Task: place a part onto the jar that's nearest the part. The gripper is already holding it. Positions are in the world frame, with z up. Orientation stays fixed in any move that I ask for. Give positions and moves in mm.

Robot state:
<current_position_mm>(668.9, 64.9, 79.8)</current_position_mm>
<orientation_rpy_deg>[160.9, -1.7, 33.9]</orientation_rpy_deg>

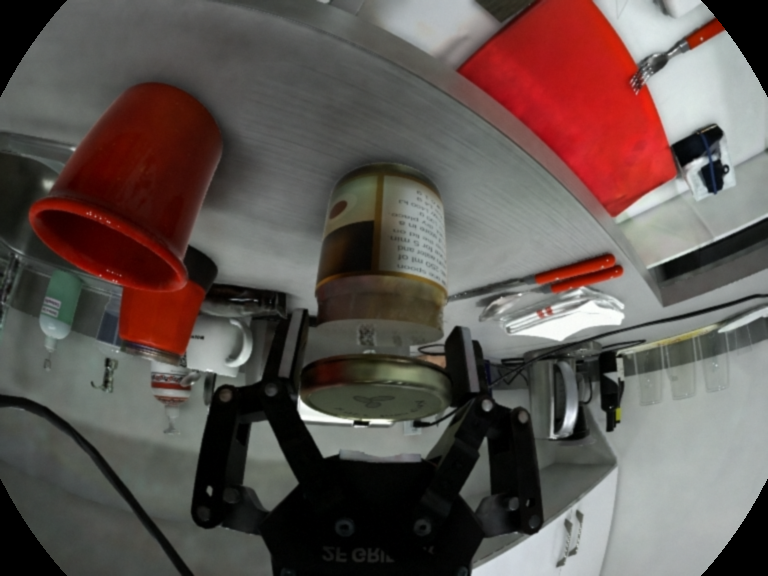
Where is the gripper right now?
(668.9, 64.9, 79.8)
